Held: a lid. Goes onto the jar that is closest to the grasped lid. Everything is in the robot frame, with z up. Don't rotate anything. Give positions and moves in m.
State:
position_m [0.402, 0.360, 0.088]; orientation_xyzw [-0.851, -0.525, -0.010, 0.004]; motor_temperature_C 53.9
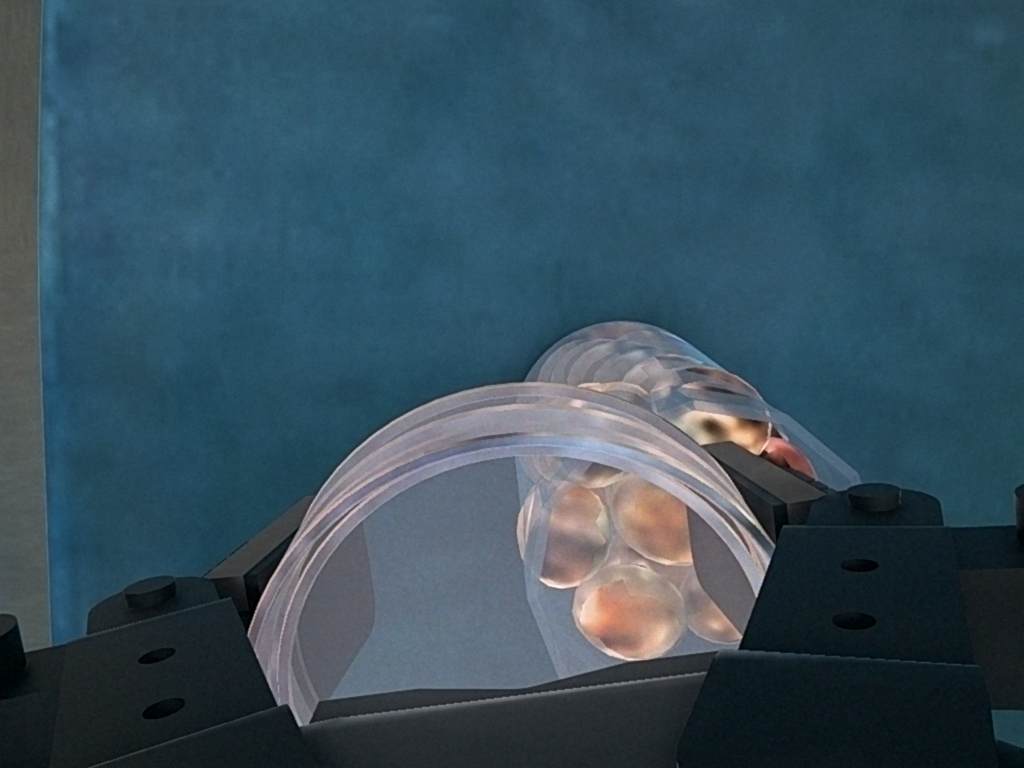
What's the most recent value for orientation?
[-0.851, -0.525, -0.010, 0.004]
